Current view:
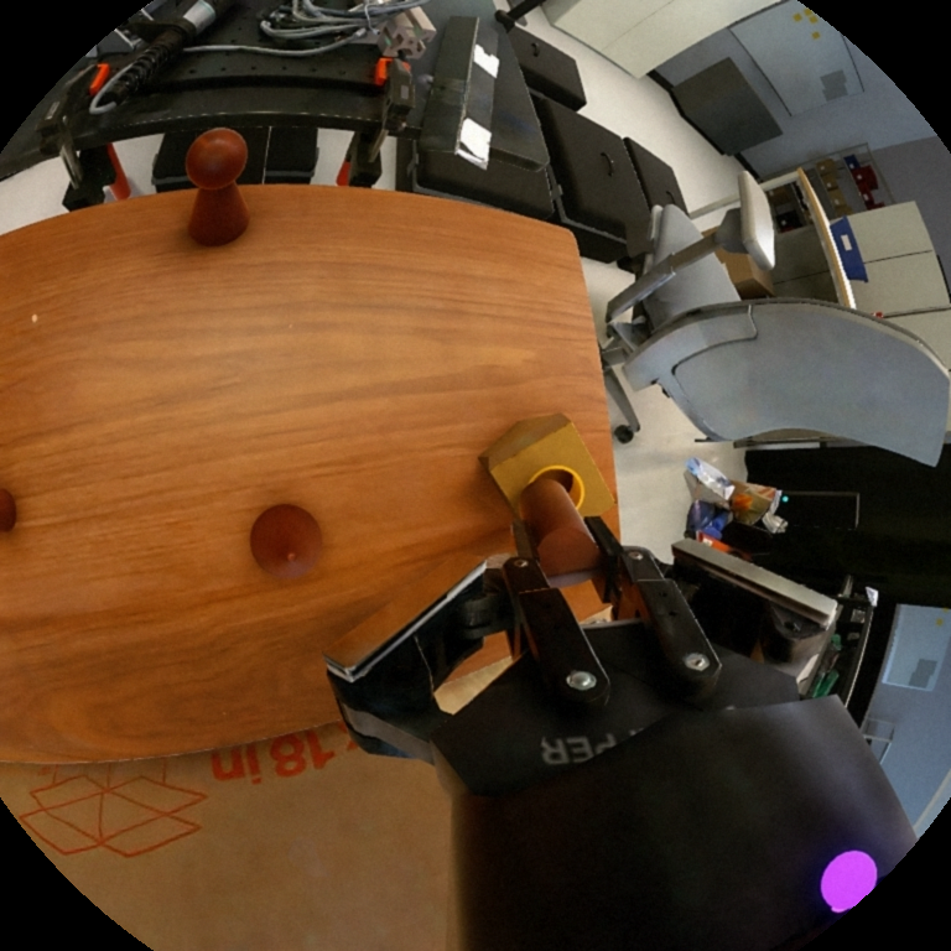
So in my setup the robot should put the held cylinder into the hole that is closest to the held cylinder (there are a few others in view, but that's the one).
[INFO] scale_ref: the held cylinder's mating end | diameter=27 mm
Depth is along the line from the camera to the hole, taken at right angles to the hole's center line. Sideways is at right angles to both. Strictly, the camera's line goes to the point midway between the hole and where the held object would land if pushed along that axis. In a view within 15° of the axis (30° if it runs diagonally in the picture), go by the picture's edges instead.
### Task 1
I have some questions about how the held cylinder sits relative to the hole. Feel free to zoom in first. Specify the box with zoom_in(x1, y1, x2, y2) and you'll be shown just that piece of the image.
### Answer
zoom_in(450, 430, 630, 610)
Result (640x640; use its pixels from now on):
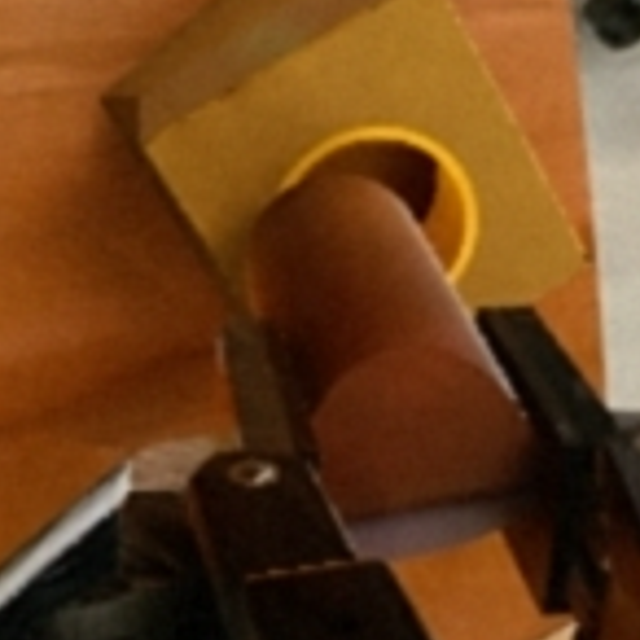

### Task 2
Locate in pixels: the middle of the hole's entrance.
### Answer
(375, 228)

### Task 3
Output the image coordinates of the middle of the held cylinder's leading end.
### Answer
(333, 259)

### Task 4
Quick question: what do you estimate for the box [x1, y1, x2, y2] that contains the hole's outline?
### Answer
[282, 138, 465, 314]

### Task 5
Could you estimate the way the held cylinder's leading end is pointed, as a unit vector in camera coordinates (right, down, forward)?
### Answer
[0.04, -0.28, 0.96]

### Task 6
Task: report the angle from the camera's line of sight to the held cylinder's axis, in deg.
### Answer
21 degrees

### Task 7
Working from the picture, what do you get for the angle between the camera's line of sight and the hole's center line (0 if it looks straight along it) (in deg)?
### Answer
22 degrees

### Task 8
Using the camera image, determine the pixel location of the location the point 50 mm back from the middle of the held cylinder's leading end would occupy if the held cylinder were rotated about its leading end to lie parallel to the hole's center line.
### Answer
(387, 413)

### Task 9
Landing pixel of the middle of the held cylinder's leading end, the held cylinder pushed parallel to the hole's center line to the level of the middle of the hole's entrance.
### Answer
(328, 243)

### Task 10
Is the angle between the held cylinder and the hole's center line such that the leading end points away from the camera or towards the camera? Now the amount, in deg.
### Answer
Away, 1 degree

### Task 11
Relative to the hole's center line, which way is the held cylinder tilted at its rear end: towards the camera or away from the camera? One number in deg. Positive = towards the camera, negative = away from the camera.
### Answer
+1

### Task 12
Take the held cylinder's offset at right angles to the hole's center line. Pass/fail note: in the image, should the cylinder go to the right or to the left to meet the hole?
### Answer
To the right

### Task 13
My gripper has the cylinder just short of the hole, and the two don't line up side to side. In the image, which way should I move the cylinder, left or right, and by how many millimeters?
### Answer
Right, 7.6 mm
